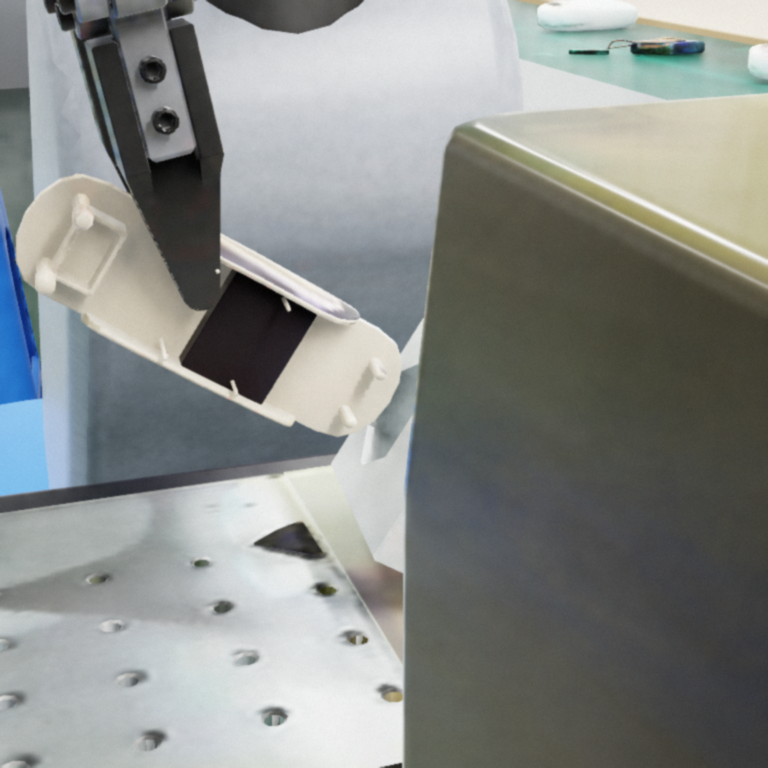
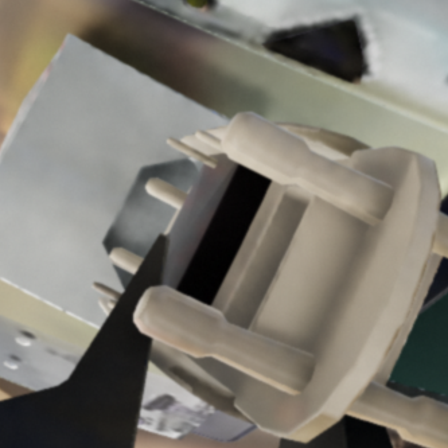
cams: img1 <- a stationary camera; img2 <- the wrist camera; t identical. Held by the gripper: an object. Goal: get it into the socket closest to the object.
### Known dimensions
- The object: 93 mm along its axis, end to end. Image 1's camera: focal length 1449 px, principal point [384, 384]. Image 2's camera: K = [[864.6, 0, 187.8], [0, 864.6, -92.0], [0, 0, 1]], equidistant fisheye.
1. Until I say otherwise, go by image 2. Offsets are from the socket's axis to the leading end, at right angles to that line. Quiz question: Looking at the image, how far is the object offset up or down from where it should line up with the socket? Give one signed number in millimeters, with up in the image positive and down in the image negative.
-2 mm
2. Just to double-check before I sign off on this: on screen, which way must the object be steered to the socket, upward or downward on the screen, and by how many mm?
Upward, 2 mm
